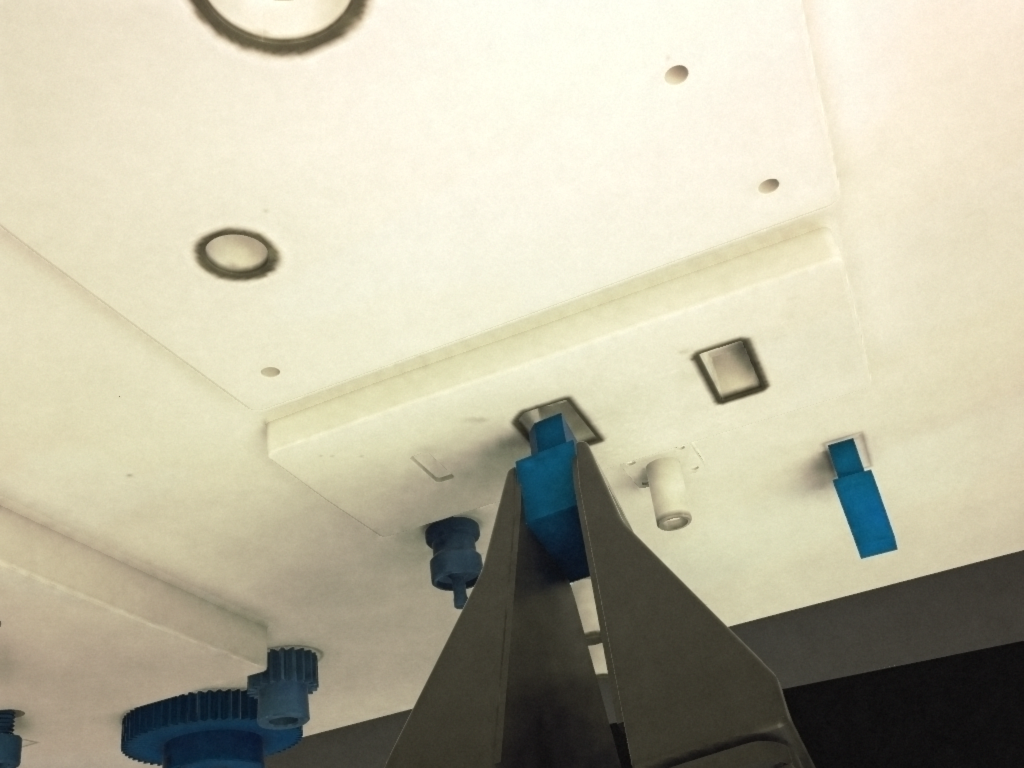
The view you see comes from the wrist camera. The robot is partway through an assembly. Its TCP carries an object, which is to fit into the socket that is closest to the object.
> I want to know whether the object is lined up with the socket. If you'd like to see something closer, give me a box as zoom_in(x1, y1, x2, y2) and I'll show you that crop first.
zoom_in(420, 360, 650, 590)
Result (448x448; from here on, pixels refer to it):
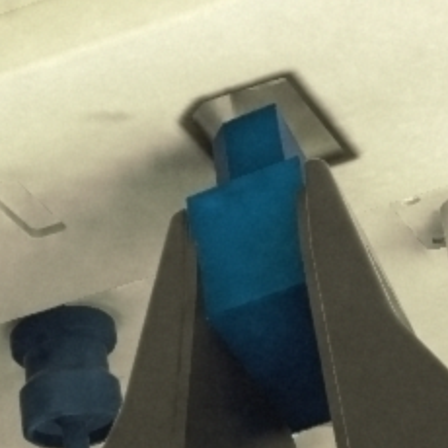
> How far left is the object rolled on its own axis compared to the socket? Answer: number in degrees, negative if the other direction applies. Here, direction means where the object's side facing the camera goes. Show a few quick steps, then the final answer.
Across its leading end, its midline runs from [234, 178] to [304, 152]
Matched to the socket, that would run from [234, 179] to [304, 152]
So it's rolled about 1° right
=> -1
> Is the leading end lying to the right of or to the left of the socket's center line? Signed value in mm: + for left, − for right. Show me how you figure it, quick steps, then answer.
Leading end at [269, 165], socket at [266, 134]
Gap along the axis ≈ 3.7 mm
Pushed straight in, it lands at [263, 135]
Its miss has a component of 3.0 px left
Scale that way ≈ 9.4 px/mm
Offset = 3.0 / 9.4 = 0.3 mm
=> +0.3
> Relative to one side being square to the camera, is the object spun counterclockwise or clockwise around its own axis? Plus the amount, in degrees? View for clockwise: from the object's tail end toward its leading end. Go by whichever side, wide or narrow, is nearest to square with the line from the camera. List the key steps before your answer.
Across its leading end, its midline runs from [234, 178] to [304, 152]
Square to the camera, that would run from [231, 172] to [306, 159]
So it's rolled about 15° counterclockwise
=> counterclockwise, 15°
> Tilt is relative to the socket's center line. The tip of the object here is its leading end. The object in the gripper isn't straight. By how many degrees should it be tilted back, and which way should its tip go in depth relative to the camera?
15°, tip toward the camera
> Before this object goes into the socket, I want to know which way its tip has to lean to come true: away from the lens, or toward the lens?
Toward the lens
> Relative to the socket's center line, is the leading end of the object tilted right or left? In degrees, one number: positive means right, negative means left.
0
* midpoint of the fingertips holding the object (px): [277, 225]
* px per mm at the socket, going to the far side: 4.6
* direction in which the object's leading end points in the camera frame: [-0.09, -0.67, 0.74]
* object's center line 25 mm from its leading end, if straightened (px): [309, 385]
